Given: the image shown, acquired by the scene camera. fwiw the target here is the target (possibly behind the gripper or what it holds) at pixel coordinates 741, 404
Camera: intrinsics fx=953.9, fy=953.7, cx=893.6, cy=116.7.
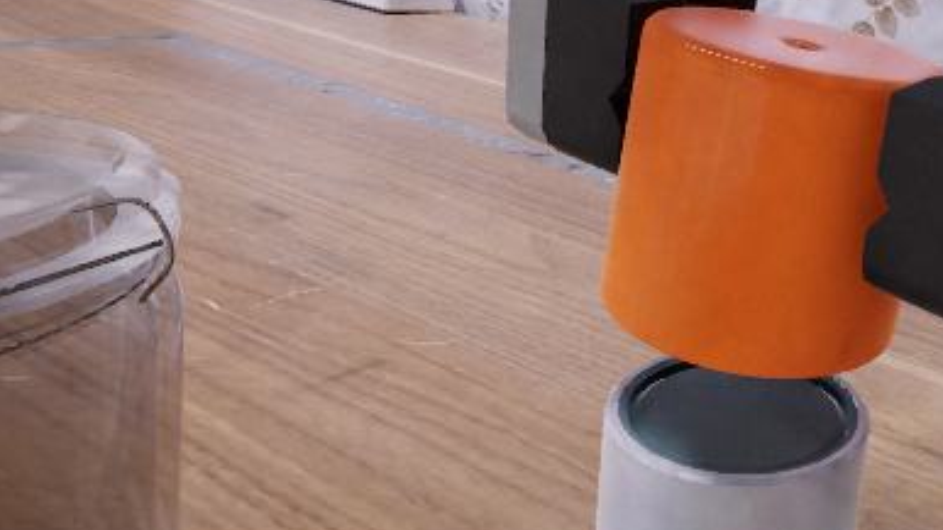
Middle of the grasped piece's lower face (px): (751, 301)
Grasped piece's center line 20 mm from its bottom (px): (793, 90)
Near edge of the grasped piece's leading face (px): (742, 375)
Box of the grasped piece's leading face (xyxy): [600, 241, 893, 379]
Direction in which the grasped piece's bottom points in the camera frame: [-0.22, 0.95, 0.22]
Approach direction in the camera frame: [-0.13, 0.97, 0.21]
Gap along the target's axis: 10 mm
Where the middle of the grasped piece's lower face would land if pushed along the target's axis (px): (740, 405)
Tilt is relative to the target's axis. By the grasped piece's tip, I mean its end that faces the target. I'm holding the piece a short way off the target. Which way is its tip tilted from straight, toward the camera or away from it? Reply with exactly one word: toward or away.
away
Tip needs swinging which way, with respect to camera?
Toward the camera.
